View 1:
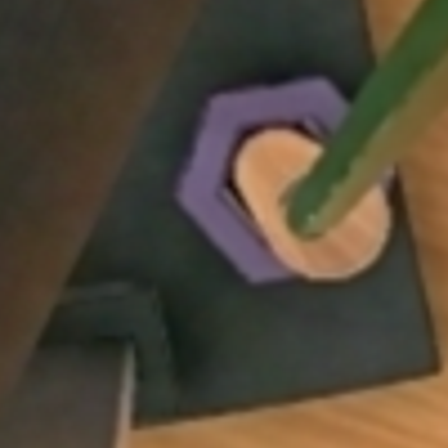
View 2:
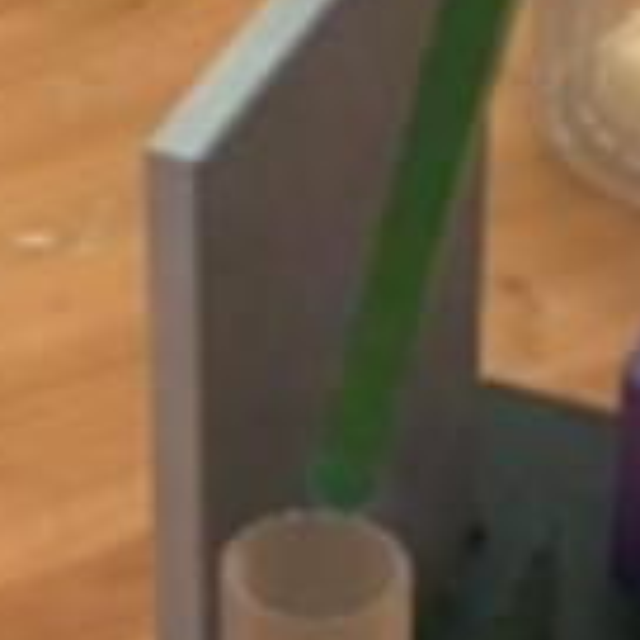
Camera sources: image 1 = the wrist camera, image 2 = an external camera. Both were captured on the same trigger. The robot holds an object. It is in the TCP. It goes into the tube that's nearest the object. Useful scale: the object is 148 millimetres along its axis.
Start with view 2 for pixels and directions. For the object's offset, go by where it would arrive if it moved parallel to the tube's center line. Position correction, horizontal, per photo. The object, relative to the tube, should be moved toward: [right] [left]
Left
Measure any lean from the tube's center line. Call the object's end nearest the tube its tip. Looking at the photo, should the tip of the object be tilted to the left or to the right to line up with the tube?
To the right.
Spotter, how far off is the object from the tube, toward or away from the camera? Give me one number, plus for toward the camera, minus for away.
-2 mm
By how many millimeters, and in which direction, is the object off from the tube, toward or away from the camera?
2 mm away from the camera
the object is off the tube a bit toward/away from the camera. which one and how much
away, 2 mm
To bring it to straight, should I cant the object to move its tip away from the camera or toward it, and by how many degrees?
Tip toward the camera, 9°
